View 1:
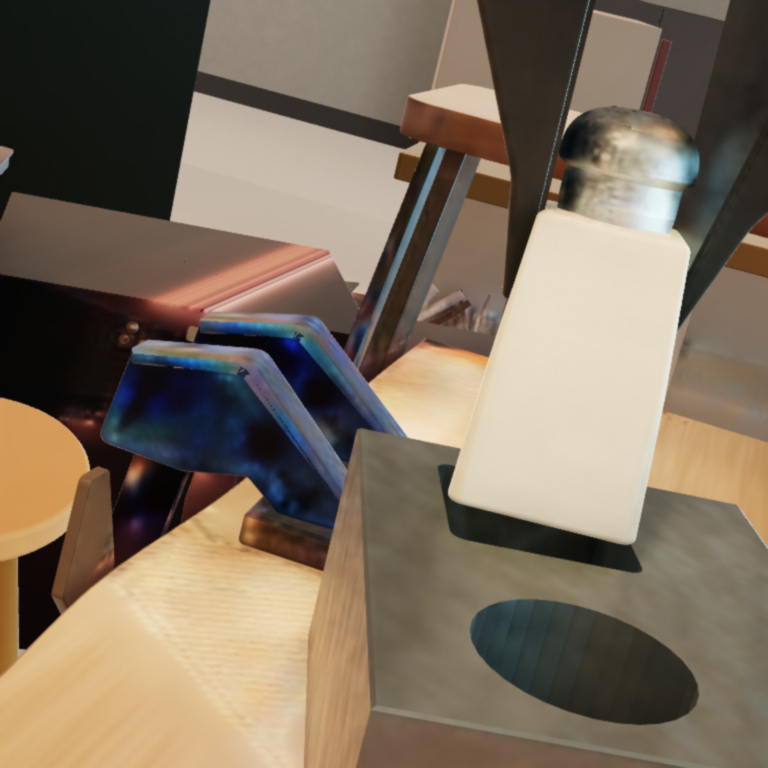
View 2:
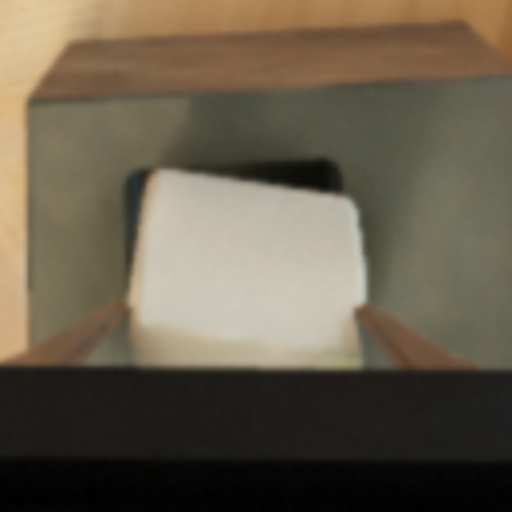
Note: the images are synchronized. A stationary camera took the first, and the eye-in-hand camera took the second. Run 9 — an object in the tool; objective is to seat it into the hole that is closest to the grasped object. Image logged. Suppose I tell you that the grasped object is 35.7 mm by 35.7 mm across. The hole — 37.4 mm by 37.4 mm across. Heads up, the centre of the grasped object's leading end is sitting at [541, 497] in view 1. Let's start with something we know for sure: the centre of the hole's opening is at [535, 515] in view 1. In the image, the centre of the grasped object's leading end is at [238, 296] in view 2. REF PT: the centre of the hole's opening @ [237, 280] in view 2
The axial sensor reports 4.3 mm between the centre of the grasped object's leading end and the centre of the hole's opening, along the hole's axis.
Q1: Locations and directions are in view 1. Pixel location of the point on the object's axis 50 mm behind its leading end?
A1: [605, 250]
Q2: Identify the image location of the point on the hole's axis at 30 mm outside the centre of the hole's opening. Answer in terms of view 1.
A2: [575, 374]
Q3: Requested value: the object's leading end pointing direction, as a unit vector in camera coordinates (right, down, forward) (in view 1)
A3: [-0.21, 0.95, 0.23]
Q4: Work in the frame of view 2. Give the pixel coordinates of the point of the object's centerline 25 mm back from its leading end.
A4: [236, 359]
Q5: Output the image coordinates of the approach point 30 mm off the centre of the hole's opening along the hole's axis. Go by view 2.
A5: [237, 370]
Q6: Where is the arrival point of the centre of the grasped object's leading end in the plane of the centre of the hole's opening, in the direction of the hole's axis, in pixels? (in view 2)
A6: [238, 285]
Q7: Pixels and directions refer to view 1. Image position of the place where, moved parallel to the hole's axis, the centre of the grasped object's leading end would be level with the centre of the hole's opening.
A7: [536, 517]
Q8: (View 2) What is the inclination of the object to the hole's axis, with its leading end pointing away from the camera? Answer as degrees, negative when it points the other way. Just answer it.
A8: 4
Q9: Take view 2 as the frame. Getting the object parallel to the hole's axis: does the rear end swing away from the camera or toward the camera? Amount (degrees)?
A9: Away, 4°
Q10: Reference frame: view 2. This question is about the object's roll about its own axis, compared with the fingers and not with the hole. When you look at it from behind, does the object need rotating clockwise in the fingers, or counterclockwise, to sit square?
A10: counterclockwise
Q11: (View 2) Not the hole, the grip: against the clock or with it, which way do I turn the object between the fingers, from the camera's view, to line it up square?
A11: against
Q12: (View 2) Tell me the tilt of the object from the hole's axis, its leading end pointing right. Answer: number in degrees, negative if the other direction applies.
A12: 1
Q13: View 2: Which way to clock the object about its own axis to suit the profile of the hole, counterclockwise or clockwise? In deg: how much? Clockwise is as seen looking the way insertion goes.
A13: Counterclockwise, 11°
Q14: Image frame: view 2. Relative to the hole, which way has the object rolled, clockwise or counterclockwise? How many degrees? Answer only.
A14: Clockwise, 11°
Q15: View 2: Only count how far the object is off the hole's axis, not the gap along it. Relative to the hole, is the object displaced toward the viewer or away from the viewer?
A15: Away from the viewer
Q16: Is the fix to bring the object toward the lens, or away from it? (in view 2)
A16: Toward the lens, 0.8 mm.
